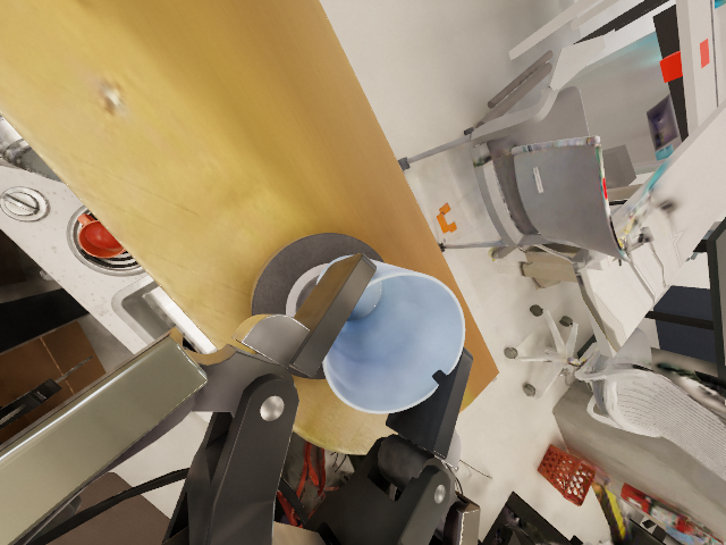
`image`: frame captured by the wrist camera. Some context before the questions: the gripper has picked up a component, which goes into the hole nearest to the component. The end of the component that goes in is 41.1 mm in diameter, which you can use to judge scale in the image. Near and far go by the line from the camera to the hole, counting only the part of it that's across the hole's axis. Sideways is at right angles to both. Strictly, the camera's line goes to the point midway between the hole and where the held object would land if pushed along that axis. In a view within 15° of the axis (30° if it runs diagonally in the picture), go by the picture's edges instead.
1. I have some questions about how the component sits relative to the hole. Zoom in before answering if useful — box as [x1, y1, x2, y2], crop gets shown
[220, 210, 480, 470]
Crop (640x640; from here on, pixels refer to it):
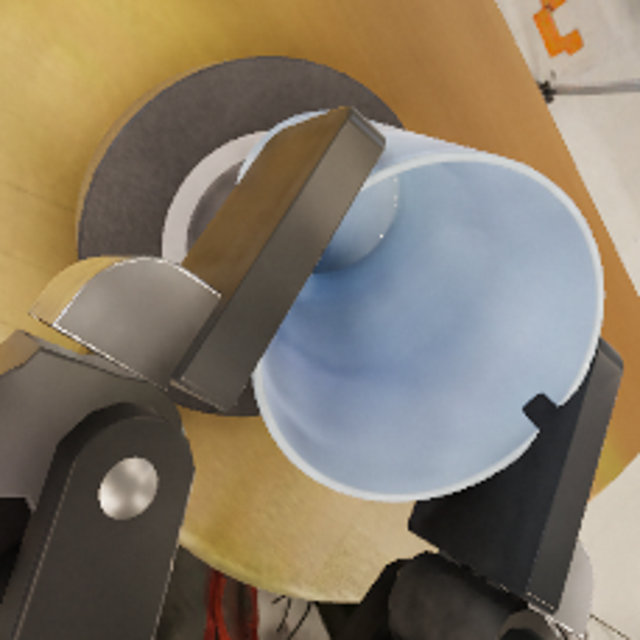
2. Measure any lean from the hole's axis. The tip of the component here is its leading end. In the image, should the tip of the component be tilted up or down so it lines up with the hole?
down
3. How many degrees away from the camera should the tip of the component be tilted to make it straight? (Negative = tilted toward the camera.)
-2°
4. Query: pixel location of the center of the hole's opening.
(275, 240)
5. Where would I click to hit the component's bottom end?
(320, 194)
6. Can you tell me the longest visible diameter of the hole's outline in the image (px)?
180 px
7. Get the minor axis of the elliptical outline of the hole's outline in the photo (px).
163 px
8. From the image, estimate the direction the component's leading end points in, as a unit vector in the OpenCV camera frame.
[-0.29, -0.22, 0.93]
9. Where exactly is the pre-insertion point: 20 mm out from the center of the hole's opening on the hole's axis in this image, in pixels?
(304, 261)
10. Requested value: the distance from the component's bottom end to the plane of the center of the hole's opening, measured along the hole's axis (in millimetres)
10.8 mm
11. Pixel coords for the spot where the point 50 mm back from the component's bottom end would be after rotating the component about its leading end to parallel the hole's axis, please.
(436, 245)
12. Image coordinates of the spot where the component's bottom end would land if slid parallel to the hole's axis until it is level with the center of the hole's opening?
(304, 187)
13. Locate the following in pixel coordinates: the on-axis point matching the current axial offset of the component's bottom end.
(290, 251)
